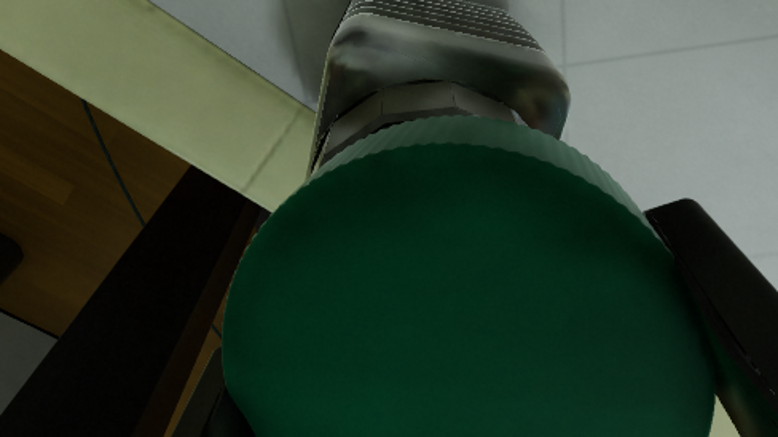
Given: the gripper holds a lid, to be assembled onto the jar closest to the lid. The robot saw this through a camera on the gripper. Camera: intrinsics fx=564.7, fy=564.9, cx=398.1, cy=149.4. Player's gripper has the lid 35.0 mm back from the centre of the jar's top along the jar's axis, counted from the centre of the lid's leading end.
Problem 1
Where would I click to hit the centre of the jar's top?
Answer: (431, 230)

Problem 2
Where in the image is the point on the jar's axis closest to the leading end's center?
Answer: (442, 339)

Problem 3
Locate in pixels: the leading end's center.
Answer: (458, 310)

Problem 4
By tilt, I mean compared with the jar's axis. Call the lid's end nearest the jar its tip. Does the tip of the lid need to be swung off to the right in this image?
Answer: No.

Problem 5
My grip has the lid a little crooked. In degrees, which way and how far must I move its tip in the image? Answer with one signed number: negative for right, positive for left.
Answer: 7°

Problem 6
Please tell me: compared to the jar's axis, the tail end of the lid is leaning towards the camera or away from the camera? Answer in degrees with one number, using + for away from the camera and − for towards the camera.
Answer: -14

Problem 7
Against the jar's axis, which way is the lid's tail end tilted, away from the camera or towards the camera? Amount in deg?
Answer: 14 degrees towards

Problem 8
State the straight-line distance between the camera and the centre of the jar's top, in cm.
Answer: 13.1 cm

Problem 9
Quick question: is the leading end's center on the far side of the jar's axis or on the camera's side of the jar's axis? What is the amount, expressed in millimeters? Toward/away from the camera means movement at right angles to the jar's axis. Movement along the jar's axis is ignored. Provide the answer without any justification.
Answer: 6 mm to the camera's side

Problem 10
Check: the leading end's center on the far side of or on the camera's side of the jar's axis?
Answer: camera's side

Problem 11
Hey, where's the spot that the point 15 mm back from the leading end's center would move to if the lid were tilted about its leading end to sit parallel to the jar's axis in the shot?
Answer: (468, 380)

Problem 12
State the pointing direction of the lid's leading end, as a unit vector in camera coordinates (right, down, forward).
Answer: [0.15, -0.20, 0.97]

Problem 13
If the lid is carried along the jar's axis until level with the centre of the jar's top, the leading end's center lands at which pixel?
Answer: (443, 206)

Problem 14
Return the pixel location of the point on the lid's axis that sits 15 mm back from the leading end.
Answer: (453, 360)
